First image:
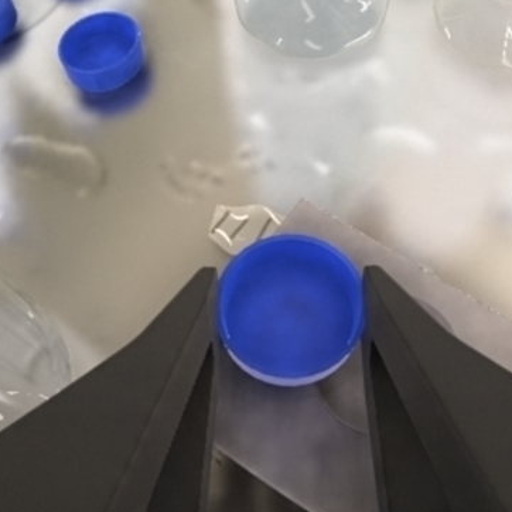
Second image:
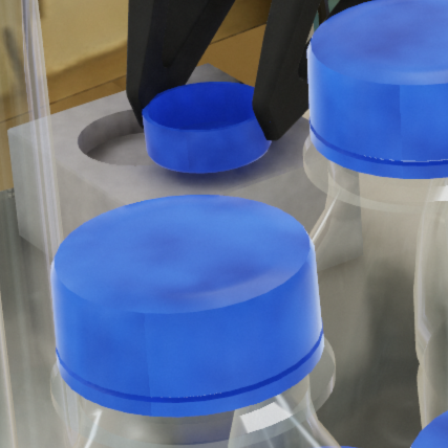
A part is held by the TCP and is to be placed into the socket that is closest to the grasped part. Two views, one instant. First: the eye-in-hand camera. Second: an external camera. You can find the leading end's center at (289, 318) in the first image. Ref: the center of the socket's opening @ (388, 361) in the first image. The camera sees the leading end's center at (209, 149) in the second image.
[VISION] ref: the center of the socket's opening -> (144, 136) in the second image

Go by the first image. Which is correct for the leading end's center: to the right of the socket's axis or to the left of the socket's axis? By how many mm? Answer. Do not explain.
Left, 22.4 mm
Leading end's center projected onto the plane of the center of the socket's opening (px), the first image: (289, 323)
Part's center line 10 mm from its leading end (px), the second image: (206, 110)
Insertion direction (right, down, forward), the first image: [0.03, 0.59, 0.81]

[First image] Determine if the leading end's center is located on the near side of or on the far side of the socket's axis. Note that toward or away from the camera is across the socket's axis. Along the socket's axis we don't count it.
Far side

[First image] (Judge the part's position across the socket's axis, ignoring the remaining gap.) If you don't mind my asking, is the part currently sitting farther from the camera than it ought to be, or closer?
farther
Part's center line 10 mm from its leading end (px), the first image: (290, 305)

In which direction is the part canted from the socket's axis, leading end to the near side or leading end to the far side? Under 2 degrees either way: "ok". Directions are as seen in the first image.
ok

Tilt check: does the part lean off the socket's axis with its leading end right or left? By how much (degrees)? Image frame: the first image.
Left, 1.5 degrees

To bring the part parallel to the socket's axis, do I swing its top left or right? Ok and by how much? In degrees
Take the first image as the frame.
Left, 1.5 degrees
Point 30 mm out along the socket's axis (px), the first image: (415, 320)
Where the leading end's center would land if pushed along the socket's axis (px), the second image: (210, 161)
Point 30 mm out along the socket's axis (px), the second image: (134, 20)
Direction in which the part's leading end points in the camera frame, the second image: [0.08, 0.91, 0.41]
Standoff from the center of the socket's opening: 3.0 mm

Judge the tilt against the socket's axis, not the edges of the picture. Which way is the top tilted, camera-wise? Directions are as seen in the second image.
Away from the camera.

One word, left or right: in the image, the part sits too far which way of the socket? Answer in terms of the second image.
right

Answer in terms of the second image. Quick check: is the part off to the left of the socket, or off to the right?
It's off to the right.
